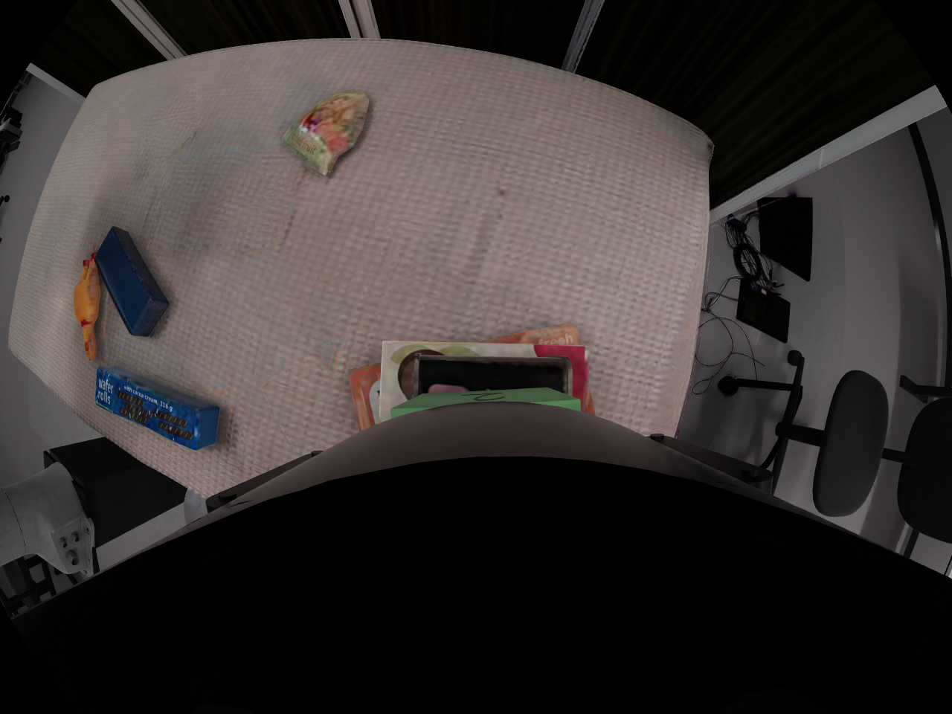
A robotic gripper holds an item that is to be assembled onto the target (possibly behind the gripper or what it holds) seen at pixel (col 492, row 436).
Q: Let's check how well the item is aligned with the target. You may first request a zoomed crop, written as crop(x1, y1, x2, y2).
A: crop(350, 310, 650, 610)
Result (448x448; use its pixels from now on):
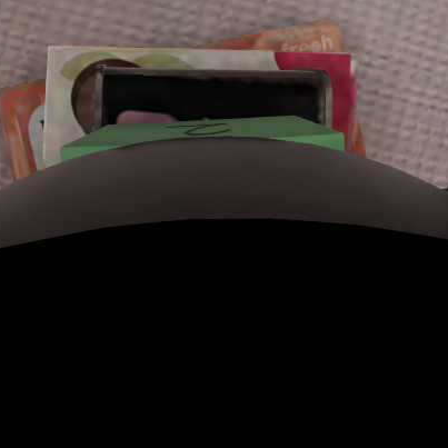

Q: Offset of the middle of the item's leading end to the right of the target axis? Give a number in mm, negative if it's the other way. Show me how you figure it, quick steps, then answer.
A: Leading end at [205, 213], target at [212, 188]
Gap along the axis ≈ 3.0 mm
Pushed straight on, it lands at [205, 211]
Its miss has a component of 7.4 px to the left
Scale that way ≈ 2.68 px/mm
Offset = 7.4 / 2.68 = 2.8 mm
Final answer: -2.8

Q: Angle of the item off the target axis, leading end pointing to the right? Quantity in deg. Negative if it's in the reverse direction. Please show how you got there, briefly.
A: Leading end at [205, 213]
10 mm back along its center line: [206, 220]
If it were straight, that would be at [207, 220]
The difference has a component of 1.6 px to the left
At about 2.85 px/mm, that's 1.6 / 2.85 = 0.6 mm
Its back end leans asin(0.6 / 10) = 3° that way, so its leading end points to the right
Final answer: 3

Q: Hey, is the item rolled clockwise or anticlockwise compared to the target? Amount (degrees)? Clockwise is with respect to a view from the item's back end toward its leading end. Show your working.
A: Across its leading end, its midline runs from [112, 216] to [298, 207]
Matched to the target, that would run from [112, 210] to [298, 213]
So it's rolled about 4° anticlockwise
Final answer: 4° anticlockwise

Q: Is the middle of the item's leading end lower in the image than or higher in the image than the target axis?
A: lower

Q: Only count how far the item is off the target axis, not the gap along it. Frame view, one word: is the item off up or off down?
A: down

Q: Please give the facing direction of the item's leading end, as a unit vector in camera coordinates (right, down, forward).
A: [0.02, 0.02, 1.00]

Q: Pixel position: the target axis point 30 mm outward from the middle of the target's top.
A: [220, 208]
